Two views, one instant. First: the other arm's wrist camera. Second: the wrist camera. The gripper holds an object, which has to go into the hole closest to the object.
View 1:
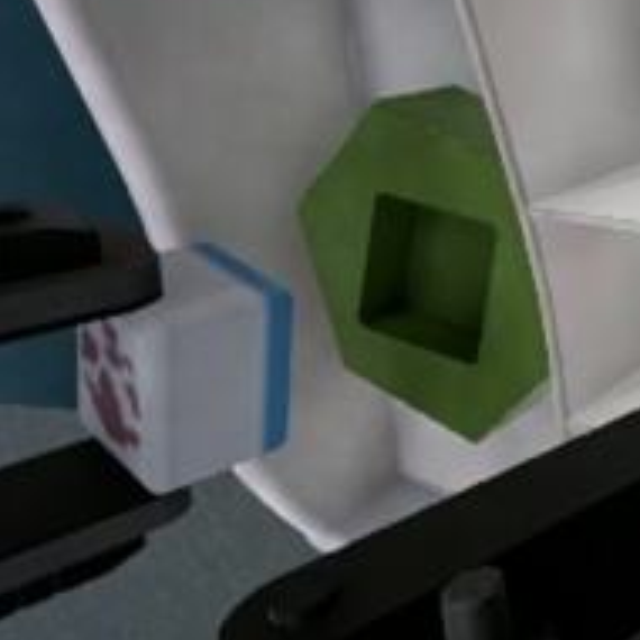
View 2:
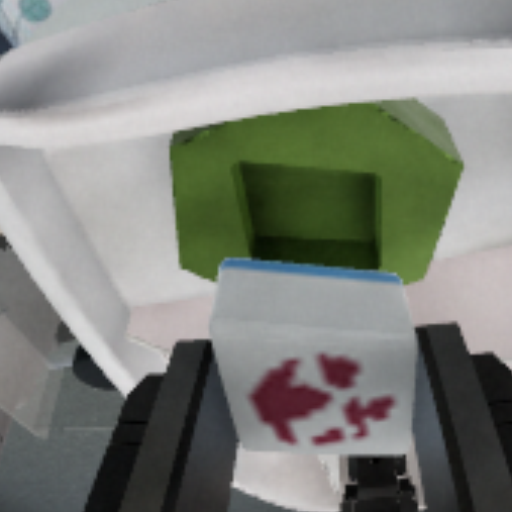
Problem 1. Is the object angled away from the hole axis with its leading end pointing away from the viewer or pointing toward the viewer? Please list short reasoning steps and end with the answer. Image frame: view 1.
Leading end at (251, 339)
10 mm back along its center line: (180, 360)
If it were straight, that would be at (187, 364)
The difference has a component of 6.3 px away from the viewer
At about 3.62 px/mm, that's 6.3 / 3.62 = 1.7 mm
Its back end leans asin(1.7 / 10) = 10° that way, so its leading end points toward the viewer
Final answer: toward
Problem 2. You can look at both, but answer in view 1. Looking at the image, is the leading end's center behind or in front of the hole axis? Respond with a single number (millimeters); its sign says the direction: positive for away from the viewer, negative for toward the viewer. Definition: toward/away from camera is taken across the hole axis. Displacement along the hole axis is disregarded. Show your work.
View 1: leading end at (251, 339), hole at (424, 278)
View 2: leading end at (317, 326), hole at (312, 222)
Let g be the gap along the axis, d the offset away from view 1's camera, and s the offset downward in view 1
s ≈ -1.6 mm
In view 1 it looks 27.3 mm out along the axis: 0.79 g + 0.61 d = 27.3
In view 2 it looks 19.3 mm out along the axis: 0.67 g - 0.62 d + 0.4 s = 19.3
Solving: g = 32.4 mm, d = 2.8 mm
Final answer: 2.8
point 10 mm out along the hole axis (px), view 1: (380, 296)
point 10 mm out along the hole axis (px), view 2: (314, 252)
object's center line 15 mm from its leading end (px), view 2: (321, 386)
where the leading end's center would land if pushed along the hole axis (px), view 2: (311, 211)
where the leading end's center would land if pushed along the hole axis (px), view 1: (412, 274)
